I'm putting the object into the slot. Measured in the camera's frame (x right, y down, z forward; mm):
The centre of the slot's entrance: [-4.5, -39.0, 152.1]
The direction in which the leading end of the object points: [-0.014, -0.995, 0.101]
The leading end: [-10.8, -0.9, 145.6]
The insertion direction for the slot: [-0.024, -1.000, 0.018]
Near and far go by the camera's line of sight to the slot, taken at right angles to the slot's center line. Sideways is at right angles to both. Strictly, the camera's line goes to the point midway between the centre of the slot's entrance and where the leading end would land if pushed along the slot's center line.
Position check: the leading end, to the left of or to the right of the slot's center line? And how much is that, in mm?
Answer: Left, 7.5 mm
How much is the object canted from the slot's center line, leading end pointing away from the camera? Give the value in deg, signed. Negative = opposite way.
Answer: 5
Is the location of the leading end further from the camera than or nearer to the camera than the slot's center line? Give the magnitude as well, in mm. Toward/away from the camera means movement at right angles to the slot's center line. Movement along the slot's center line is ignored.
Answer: Nearer, 5.4 mm
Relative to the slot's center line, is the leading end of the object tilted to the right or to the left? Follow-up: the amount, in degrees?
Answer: Right, 1°
